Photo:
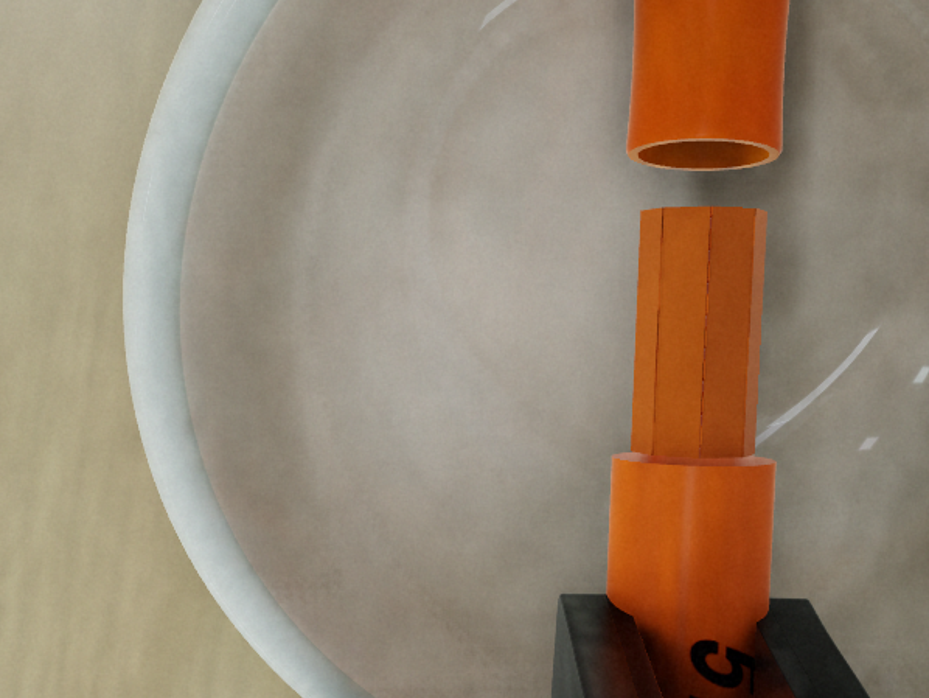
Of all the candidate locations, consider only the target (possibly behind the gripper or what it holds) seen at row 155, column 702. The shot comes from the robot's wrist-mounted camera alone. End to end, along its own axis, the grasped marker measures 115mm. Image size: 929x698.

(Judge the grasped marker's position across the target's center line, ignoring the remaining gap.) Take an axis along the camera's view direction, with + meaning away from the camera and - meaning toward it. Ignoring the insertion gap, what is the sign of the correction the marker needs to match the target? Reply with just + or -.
+

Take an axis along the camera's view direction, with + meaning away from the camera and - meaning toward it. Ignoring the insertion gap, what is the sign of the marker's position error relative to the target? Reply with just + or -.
-

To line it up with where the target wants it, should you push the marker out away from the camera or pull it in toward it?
Push out

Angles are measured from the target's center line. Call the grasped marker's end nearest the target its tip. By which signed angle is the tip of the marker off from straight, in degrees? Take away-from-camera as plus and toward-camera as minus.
-6.0°
